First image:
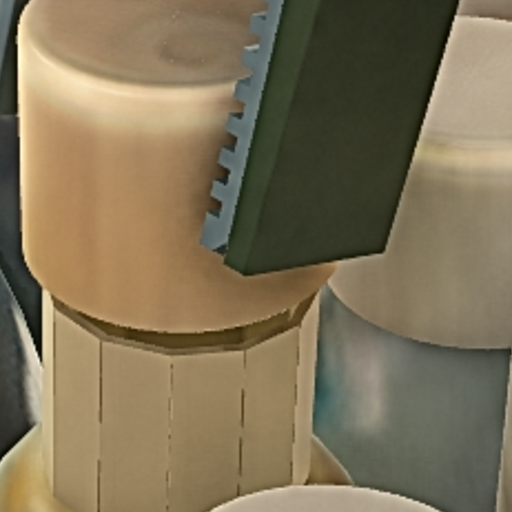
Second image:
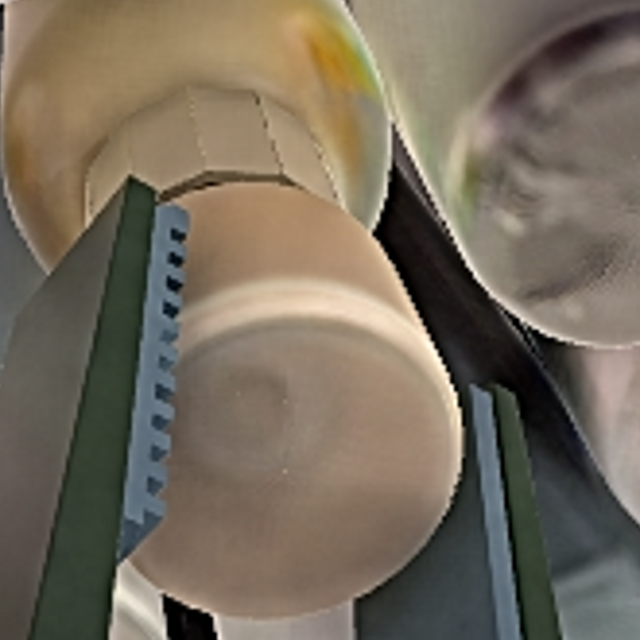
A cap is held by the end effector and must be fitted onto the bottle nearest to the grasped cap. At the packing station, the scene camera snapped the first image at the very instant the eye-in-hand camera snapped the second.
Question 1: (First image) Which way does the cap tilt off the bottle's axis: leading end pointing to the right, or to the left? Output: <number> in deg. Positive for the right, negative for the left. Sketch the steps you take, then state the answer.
Leading end at (182, 241)
30 mm back along its center line: (178, 31)
If it were straight, that would be at (189, 27)
The difference has a component of 11.2 px to the left
At about 8.48 px/mm, that's 11.2 / 8.48 = 1.3 mm
Its rear end leans asin(1.3 / 30) = 2° that way, so its leading end points to the right
=> 2
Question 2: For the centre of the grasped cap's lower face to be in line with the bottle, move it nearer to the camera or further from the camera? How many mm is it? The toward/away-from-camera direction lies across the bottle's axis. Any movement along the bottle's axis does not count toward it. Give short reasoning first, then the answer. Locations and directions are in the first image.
The first image: leading end at (182, 241), bottle at (181, 278)
The second image: leading end at (241, 337), bottle at (232, 301)
Let g be the gap along the axis, d the offset away from the first image's camera, and s the offset to the right in the first image
s ≈ 0.0 mm
In the first image it looks 4.5 mm out along the axis: 0.84 g + 0.54 d = 4.5
In the second image it looks 4.4 mm out along the axis: 0.46 g + 0.89 d + 0.01 s = 4.4
Solving: g = 3.3 mm, d = 3.3 mm
=> 3.3 mm nearer
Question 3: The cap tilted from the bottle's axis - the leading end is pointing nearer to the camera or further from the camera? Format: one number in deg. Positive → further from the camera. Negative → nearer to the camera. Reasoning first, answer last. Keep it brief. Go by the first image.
If it were straight, the cap would be seen about 58° from end-on
It's seen about 56° from end-on
Its rear end leans 58 - 56 = 2° nearer to the camera, so its leading end points further from the camera
=> 2
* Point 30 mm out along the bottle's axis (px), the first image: (188, 65)
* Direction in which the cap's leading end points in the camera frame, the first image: [0.07, 0.87, 0.49]
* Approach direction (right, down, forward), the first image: [0.02, 0.88, 0.47]
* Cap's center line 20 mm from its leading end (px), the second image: (268, 416)
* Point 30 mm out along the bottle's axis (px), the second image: (262, 429)
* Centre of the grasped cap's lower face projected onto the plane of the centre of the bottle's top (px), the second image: (238, 325)
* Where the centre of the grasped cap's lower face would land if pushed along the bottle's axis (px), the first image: (181, 263)
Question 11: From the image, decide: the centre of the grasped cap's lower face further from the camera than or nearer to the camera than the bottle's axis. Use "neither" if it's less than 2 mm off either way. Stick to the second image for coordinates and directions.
Further
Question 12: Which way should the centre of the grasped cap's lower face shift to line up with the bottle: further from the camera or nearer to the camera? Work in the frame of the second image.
Nearer
